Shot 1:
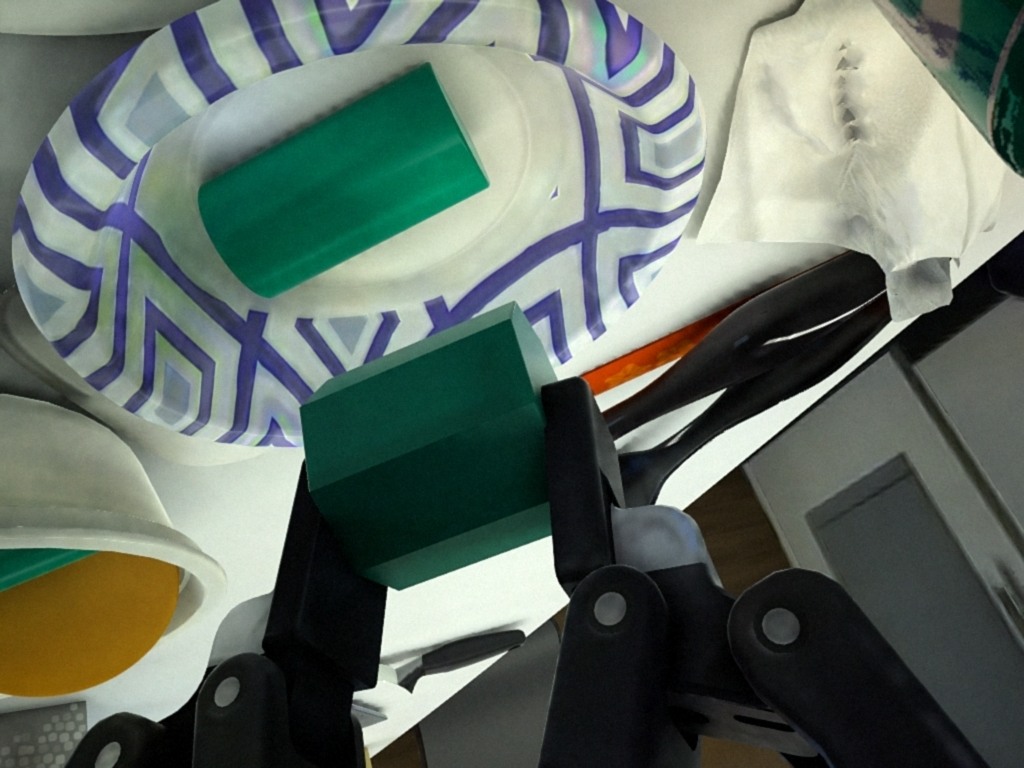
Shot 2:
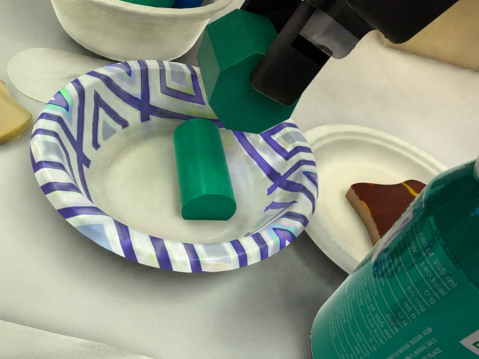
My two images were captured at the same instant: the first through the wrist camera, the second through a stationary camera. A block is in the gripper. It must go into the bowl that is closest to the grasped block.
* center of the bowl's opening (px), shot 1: [406, 285]
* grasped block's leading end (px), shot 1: [435, 360]
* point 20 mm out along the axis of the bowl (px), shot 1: [428, 355]
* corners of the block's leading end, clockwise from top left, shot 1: [321, 377], [512, 295], [543, 344], [369, 415]
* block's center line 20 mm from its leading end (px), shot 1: [456, 449]
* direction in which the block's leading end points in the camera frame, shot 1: [-0.25, -0.83, 0.50]
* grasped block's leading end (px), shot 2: [233, 106]
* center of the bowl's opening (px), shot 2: [189, 142]
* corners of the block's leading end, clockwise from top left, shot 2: [208, 80], [243, 87], [260, 135], [222, 129]
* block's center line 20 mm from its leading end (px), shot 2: [247, 70]
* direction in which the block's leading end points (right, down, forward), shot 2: [-0.33, 0.70, 0.63]
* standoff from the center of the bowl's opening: 30.9 mm
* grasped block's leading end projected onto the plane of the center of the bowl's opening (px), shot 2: [218, 151]
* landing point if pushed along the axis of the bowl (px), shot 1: [398, 241]

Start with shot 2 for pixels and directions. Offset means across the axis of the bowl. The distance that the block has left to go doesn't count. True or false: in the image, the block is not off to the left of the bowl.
True

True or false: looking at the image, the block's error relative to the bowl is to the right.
True

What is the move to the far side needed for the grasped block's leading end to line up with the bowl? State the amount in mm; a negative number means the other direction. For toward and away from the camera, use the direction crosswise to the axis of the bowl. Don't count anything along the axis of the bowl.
0.3

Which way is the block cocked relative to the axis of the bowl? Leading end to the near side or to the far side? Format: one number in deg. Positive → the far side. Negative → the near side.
-3

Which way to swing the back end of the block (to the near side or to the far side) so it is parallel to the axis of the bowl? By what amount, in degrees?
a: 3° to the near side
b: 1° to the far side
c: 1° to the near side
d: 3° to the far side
a

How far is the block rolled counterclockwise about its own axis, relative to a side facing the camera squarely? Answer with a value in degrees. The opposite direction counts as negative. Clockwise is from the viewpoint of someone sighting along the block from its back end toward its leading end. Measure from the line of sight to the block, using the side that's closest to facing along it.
23

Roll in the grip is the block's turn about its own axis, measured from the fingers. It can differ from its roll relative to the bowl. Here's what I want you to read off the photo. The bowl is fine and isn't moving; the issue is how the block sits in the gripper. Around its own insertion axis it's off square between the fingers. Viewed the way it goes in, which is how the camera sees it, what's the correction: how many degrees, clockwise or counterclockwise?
2 degrees counterclockwise

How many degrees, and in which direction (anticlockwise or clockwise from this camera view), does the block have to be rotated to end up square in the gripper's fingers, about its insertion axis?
2°, anticlockwise

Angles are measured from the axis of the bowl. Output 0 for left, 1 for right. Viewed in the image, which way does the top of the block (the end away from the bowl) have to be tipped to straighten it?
0

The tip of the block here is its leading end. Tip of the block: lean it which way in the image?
Right

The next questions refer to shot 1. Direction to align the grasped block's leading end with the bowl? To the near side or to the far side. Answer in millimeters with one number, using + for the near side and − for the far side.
-16.1

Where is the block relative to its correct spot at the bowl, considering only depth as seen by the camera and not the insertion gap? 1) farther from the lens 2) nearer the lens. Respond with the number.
2
